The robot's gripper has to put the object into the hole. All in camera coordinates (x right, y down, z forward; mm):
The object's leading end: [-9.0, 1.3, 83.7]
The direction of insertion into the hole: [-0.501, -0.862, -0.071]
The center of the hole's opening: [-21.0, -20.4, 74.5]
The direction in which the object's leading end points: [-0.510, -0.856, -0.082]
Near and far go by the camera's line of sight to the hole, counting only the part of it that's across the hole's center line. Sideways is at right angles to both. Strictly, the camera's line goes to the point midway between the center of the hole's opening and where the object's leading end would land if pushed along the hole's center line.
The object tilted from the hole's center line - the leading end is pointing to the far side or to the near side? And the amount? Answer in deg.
0.5° to the near side

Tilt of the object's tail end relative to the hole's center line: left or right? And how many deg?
0.6° right

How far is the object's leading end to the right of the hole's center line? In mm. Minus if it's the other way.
0.2

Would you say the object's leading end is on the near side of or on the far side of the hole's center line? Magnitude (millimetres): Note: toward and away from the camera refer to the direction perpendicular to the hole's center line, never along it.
7.4 mm to the far side
